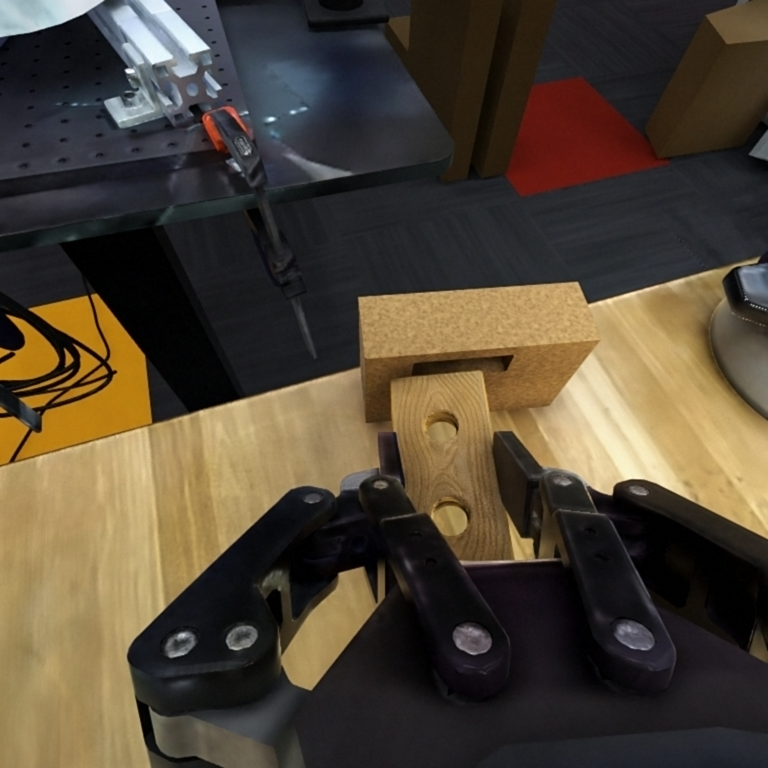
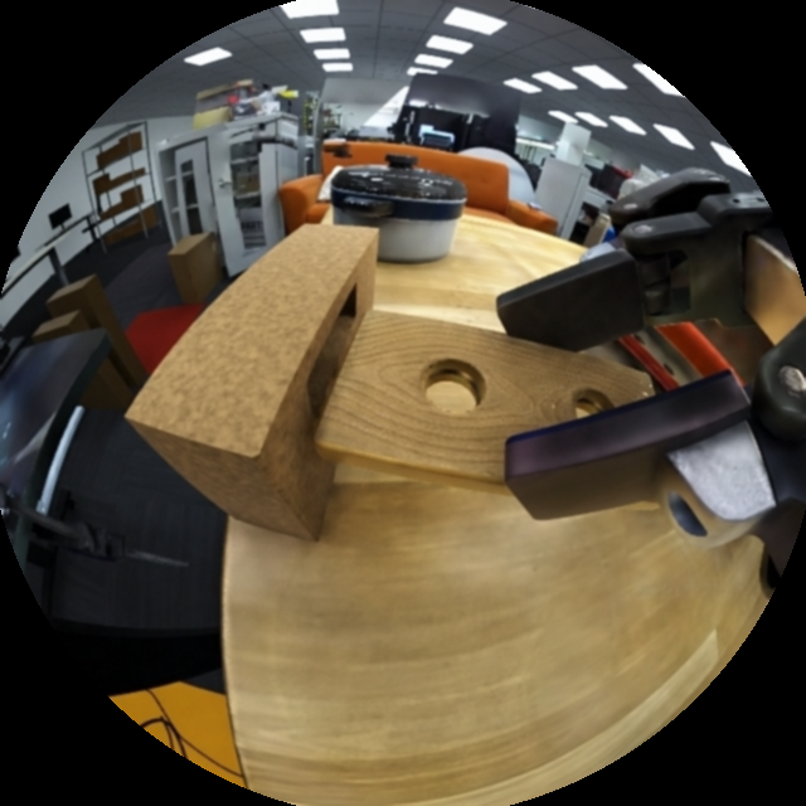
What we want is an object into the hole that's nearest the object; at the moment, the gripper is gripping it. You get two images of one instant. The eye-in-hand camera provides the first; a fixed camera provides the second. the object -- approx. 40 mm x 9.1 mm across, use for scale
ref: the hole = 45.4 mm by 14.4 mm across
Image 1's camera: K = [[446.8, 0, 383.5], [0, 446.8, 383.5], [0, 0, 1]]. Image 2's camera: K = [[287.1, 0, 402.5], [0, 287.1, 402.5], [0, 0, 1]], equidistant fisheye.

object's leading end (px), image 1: (435, 378)
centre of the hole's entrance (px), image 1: (461, 367)
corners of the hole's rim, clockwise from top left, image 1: (413, 362), (514, 354), (506, 371), (410, 379)
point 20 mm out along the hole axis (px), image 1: (471, 406)
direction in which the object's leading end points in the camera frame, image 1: [-0.02, -0.83, 0.56]
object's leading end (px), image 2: (342, 375)
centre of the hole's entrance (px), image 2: (337, 340)
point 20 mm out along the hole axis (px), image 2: (409, 351)
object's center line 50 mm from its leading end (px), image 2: (547, 414)
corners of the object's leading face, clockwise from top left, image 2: (364, 306), (367, 330), (318, 458), (307, 442)
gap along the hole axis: 5.0 mm
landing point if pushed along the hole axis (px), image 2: (322, 372)
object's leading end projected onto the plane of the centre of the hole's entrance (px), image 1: (434, 369)
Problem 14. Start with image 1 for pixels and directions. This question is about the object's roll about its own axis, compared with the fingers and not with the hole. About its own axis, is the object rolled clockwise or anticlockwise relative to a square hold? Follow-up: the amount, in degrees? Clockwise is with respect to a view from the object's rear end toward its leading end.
anticlockwise, 9°
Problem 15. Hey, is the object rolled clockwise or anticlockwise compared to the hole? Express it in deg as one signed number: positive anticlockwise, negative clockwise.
9
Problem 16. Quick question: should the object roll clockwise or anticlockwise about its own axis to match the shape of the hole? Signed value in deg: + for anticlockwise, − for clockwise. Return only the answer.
-9
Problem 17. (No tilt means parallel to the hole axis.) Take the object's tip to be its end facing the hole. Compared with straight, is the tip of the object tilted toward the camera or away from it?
The tip is tilted 6° away from the camera.
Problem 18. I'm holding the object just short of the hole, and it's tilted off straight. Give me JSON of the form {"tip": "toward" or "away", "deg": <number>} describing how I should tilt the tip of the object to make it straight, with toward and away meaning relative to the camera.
{"tip": "toward", "deg": 6}
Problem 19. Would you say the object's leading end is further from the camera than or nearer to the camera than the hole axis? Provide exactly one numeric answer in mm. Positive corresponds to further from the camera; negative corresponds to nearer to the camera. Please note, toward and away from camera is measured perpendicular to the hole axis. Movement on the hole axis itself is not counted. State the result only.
-3.8
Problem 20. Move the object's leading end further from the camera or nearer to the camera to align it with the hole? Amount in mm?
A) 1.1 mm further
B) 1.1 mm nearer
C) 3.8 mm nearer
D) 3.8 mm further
D
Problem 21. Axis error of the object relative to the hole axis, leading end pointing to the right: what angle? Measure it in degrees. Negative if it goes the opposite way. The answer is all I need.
4
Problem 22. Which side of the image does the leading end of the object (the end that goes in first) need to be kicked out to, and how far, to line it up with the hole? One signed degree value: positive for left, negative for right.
4°
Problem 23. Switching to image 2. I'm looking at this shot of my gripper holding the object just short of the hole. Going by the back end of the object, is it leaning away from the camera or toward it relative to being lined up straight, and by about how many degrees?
Toward the camera, 7°
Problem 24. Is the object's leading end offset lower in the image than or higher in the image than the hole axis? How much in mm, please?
lower, 8.5 mm
